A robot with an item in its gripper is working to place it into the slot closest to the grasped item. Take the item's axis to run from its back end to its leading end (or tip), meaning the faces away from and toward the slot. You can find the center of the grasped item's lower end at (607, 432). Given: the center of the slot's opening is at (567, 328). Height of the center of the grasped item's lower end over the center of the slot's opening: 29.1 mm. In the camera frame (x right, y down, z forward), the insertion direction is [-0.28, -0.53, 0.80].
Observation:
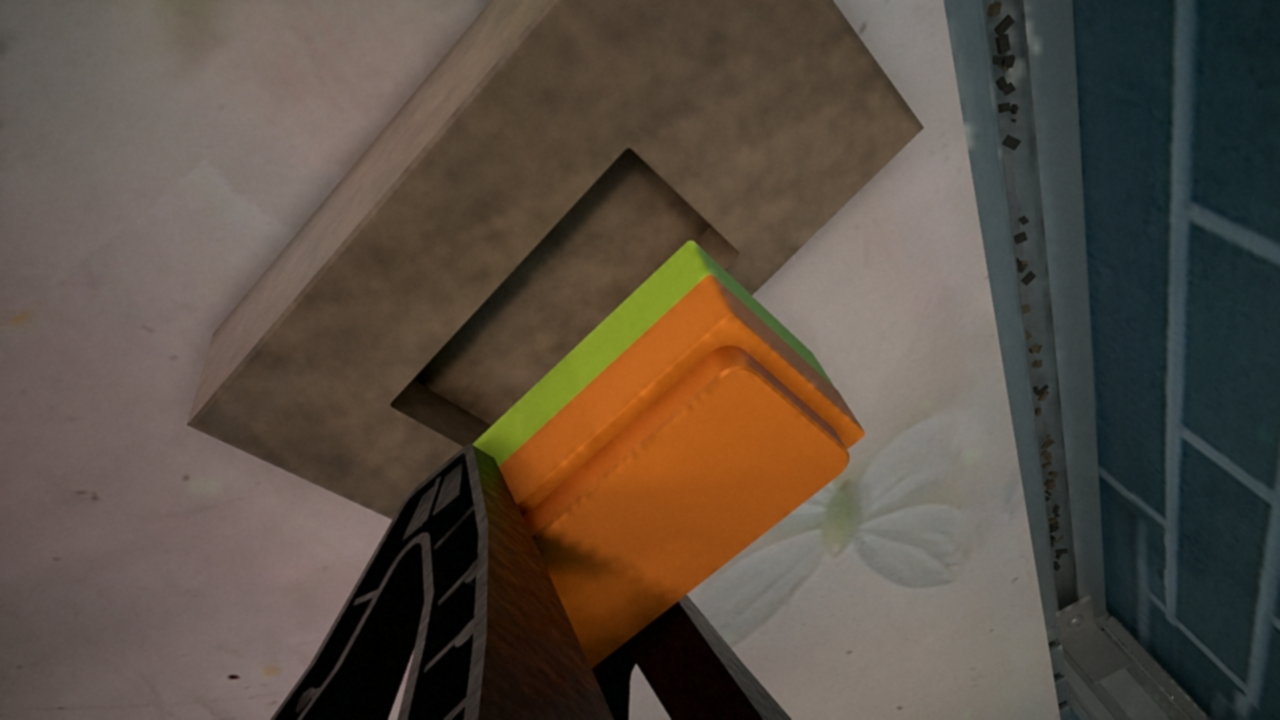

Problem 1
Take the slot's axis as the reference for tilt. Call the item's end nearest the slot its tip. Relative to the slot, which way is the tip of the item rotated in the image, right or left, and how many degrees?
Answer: Right, 5 degrees

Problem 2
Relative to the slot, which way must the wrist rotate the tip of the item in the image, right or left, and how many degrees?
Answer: Left, 5 degrees

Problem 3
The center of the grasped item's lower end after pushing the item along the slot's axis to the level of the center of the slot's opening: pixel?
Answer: (569, 339)

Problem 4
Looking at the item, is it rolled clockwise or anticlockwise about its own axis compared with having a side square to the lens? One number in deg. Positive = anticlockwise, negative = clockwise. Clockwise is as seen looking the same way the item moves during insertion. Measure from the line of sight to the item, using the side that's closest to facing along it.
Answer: 33

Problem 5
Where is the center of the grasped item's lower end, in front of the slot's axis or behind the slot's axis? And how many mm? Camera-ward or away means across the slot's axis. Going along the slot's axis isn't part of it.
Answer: 2.4 mm behind
